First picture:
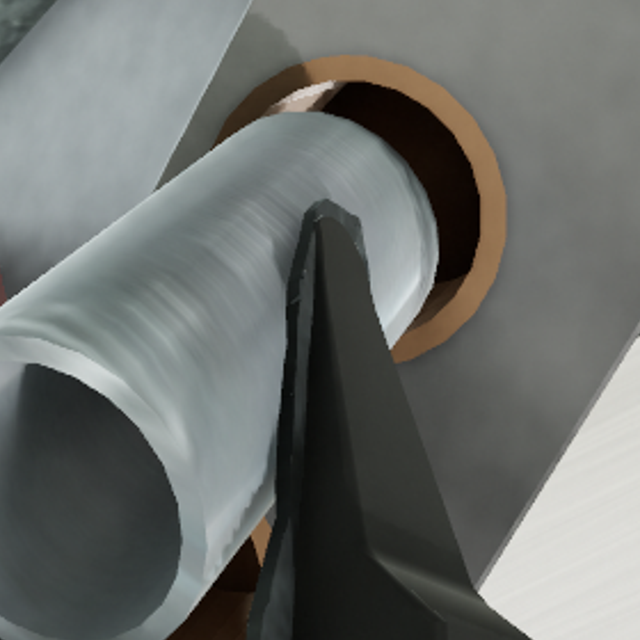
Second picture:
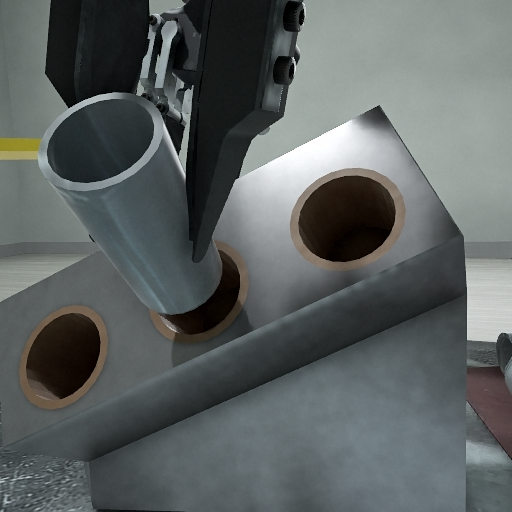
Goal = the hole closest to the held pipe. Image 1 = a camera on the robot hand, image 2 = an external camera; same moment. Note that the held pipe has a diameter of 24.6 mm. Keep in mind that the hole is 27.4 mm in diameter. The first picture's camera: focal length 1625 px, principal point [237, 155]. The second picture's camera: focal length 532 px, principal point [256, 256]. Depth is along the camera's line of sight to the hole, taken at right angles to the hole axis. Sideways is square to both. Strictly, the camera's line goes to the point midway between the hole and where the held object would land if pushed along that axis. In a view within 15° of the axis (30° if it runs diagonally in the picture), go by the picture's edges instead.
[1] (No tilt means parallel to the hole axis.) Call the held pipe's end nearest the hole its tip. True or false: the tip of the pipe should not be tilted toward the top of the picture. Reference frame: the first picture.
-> True
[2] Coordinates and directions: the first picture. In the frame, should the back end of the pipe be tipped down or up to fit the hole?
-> up
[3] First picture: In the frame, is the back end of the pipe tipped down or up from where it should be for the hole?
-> down
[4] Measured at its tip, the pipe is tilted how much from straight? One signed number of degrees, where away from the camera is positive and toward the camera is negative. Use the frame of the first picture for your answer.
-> -11.0°
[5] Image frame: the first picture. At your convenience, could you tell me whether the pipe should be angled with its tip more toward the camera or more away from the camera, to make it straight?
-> Away
